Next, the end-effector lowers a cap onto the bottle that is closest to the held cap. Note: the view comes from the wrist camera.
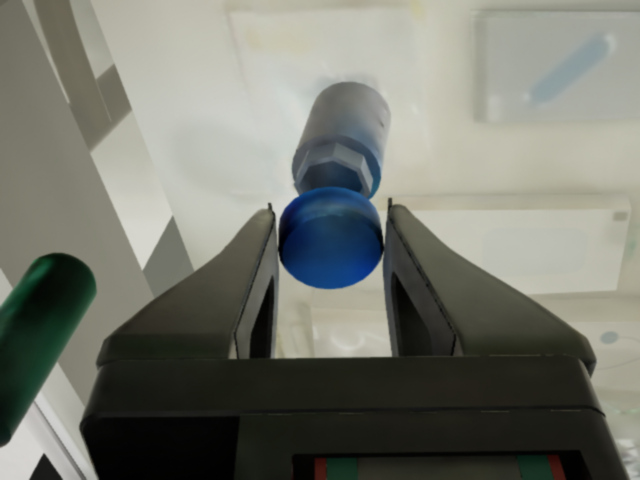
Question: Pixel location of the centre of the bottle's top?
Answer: (332, 188)
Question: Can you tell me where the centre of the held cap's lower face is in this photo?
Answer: (329, 228)
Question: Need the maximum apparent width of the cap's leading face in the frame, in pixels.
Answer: 102 px
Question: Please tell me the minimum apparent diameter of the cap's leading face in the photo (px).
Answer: 79 px
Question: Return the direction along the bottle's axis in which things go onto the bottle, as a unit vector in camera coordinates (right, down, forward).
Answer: [0.17, -0.63, 0.76]
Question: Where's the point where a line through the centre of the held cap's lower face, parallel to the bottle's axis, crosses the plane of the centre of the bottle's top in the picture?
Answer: (338, 194)
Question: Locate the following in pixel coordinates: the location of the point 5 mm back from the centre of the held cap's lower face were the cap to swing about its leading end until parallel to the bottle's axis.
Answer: (326, 240)
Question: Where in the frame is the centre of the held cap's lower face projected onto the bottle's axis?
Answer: (322, 222)
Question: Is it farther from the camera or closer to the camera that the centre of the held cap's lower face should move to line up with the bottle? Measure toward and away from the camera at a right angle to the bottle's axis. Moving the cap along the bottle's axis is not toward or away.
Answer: Closer
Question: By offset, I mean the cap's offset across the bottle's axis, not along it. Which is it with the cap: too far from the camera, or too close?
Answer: Too far from the camera, 1 mm.
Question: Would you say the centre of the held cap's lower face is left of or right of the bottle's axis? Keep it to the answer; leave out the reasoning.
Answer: Right
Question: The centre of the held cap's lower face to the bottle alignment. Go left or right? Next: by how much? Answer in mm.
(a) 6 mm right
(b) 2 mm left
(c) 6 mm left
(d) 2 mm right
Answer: b
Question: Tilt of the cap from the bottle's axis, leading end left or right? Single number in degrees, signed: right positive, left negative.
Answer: -12
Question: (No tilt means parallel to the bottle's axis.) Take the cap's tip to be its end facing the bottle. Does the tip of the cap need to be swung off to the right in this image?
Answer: Yes.
